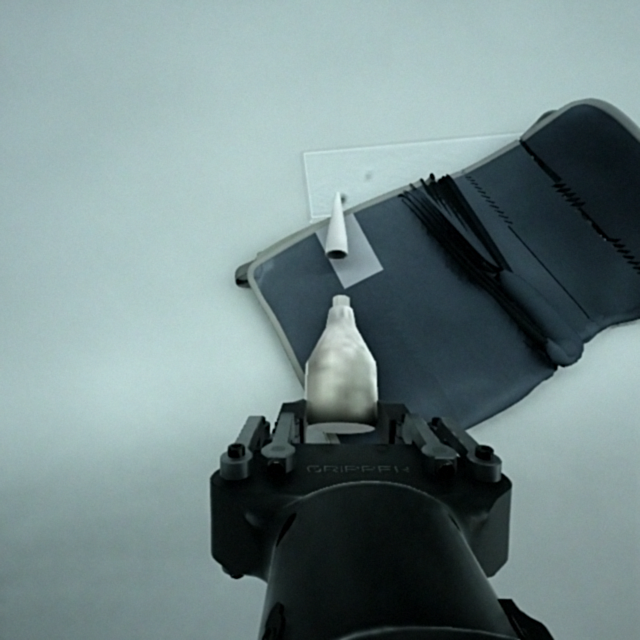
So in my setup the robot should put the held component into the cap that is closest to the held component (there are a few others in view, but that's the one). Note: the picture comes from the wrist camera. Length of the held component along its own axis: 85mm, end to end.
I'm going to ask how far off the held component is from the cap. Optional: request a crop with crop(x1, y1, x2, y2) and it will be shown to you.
crop(260, 240, 400, 380)
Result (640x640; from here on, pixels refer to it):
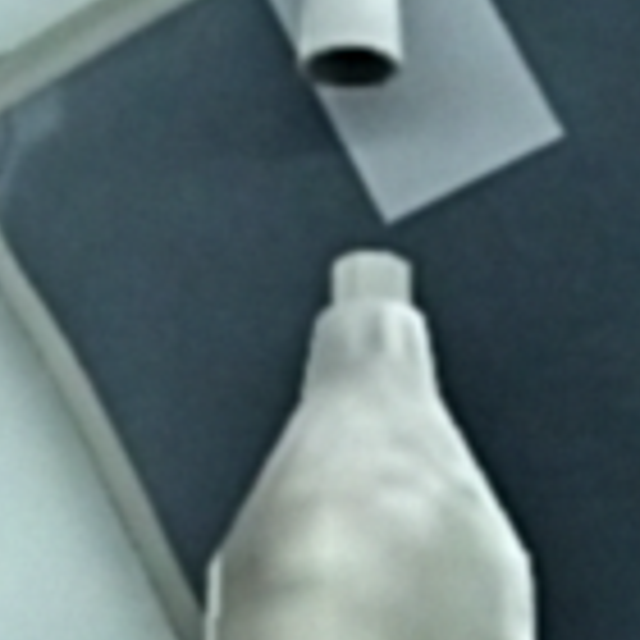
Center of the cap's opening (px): (350, 68)
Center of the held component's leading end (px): (370, 270)
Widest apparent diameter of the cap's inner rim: 87 px
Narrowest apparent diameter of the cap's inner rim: 40 px
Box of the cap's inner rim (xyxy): [307, 48, 393, 88]
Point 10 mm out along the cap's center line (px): (349, 128)
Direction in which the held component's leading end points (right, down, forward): [0.03, -0.90, 0.43]

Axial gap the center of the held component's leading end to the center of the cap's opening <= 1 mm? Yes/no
No
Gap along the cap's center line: 33.1 mm
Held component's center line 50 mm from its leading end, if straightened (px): (367, 607)
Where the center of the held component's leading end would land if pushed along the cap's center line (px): (372, 67)

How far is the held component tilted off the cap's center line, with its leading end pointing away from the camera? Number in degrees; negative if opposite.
8.3

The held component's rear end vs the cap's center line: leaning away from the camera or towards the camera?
Towards

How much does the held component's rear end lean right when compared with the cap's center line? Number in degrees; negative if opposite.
0.4
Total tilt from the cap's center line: 8.3°
